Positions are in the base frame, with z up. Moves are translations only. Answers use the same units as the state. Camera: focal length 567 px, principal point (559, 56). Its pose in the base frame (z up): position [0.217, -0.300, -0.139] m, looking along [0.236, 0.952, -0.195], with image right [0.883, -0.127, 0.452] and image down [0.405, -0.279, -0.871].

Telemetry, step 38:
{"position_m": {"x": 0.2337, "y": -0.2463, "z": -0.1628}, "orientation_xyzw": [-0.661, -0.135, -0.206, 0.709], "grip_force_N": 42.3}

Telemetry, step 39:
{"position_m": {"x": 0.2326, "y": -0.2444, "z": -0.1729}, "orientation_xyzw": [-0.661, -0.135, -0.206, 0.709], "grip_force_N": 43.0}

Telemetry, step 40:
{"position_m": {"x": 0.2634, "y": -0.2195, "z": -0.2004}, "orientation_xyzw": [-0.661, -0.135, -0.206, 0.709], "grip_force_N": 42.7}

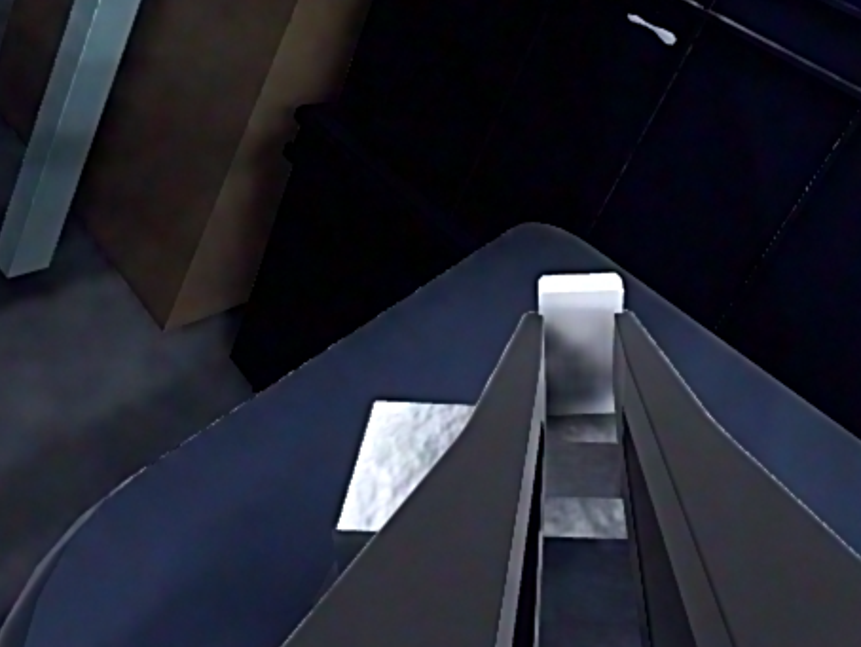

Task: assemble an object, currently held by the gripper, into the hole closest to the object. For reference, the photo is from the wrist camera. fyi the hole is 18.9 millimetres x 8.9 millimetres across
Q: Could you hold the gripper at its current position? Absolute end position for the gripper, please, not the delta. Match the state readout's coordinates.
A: {"x": 0.2634, "y": -0.2195, "z": -0.2004}
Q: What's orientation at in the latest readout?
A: [-0.661, -0.135, -0.206, 0.709]
